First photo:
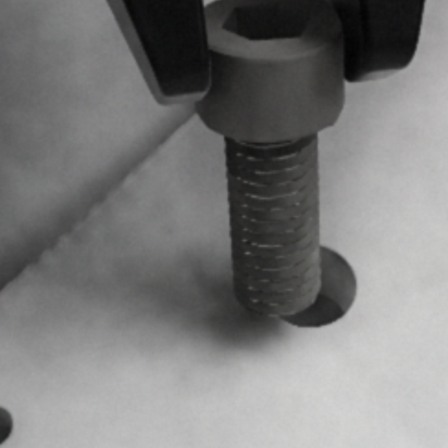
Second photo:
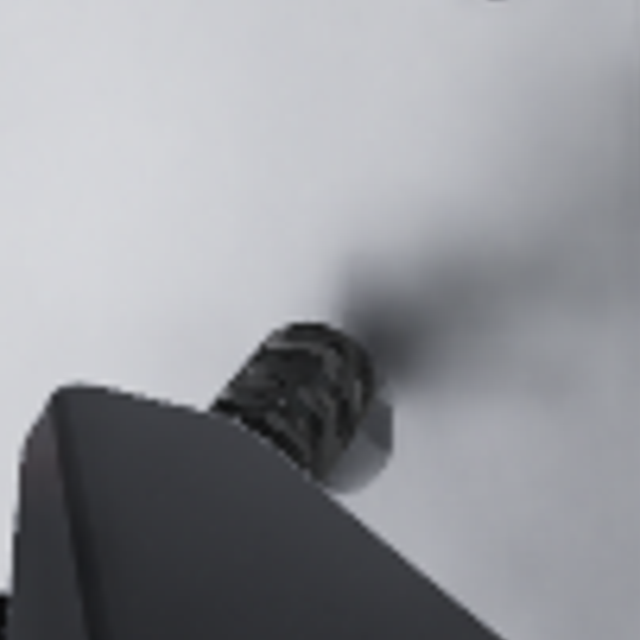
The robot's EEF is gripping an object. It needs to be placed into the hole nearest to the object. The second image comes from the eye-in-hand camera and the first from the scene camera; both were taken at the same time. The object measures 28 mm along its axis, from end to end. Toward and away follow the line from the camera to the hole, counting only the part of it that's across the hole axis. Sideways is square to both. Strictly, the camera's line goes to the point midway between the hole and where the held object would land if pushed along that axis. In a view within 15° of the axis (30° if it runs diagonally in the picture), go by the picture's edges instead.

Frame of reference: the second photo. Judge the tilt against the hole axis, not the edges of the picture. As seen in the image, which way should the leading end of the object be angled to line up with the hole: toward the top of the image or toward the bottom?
bottom
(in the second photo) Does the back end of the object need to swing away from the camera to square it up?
Yes
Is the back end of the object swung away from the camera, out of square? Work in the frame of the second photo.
No
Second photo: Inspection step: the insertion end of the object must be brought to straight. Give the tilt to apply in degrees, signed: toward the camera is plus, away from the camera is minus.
9°
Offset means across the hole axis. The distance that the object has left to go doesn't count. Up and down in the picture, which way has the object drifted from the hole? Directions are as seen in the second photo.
Up
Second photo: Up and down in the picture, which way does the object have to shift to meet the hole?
Down
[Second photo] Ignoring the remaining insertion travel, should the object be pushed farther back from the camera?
Yes.
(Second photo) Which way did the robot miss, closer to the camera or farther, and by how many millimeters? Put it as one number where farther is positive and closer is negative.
-2.2 mm
